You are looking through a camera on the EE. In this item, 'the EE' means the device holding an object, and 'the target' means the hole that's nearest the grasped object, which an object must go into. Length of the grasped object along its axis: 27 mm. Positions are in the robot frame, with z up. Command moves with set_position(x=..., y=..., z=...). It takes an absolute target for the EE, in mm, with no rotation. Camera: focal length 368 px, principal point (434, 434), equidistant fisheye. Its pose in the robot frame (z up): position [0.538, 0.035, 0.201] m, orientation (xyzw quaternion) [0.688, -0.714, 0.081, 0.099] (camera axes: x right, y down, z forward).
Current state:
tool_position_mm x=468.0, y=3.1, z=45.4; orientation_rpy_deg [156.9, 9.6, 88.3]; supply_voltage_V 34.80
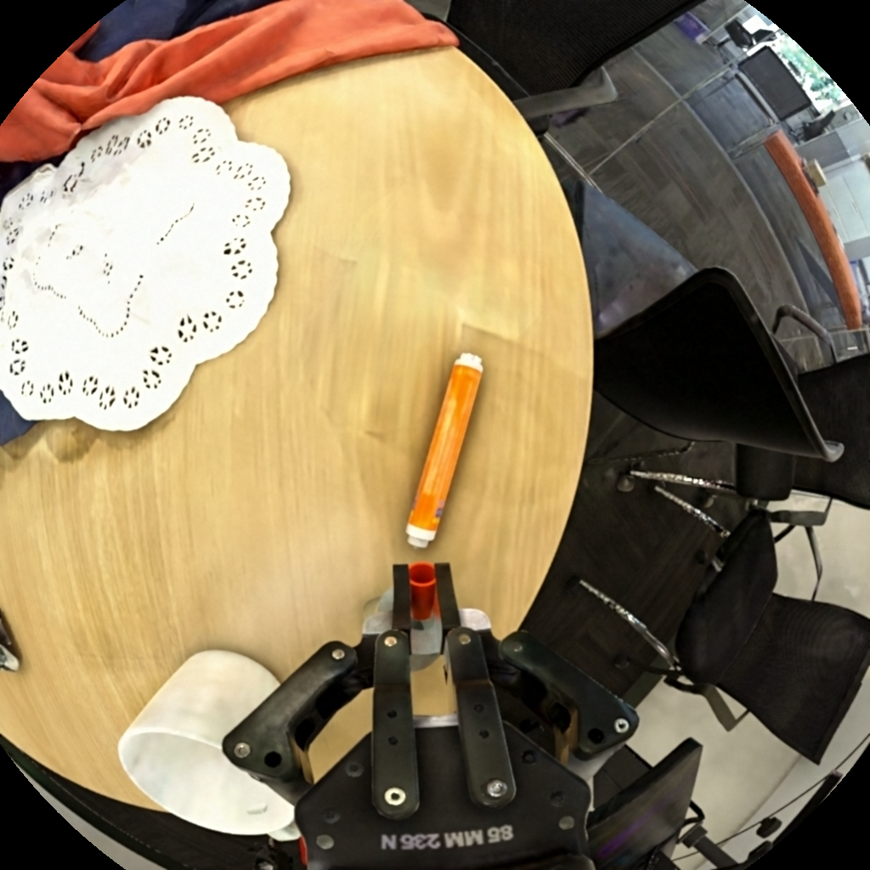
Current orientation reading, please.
[156.9, 9.6, 88.3]
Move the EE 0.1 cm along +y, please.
set_position(x=468.0, y=4.1, z=45.4)
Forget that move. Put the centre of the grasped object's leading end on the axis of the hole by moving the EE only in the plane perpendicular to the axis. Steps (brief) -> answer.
Now at x=468.0, y=3.1, z=45.4
Move by x=-0.3, y=0.1, z=0.4
x: 468.0 - 0.3 = 467.7
y: 3.1 + 0.1 = 3.2
z: 45.4 + 0.4 = 45.8
Answer: set_position(x=467.7, y=3.2, z=45.8)
